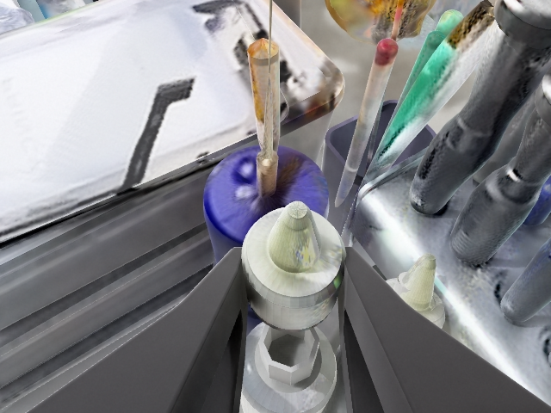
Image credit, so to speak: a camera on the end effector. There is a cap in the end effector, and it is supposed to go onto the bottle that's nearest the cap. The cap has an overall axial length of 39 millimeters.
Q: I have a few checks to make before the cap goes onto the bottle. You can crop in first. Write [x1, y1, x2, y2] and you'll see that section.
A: [160, 153, 420, 413]
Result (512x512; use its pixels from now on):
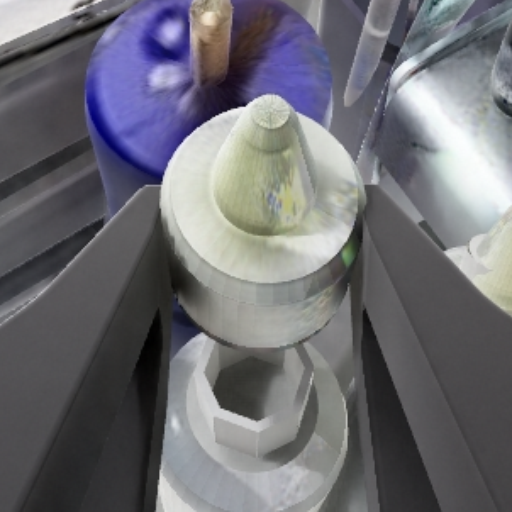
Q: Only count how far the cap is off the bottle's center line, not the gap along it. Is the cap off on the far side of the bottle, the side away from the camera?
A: Yes
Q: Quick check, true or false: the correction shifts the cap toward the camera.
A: True
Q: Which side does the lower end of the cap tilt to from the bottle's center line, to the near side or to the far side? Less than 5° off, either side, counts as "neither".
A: neither
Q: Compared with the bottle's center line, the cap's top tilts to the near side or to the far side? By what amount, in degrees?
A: near side, 1°
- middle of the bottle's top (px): (253, 370)
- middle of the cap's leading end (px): (257, 264)
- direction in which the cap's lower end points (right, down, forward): [0.02, 0.50, 0.86]
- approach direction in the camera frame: [0.01, 0.52, 0.86]
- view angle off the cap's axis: 21°
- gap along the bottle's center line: 33 mm
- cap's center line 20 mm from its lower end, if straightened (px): (259, 193)
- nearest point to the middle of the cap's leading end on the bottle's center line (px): (256, 292)
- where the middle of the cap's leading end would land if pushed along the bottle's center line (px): (254, 346)
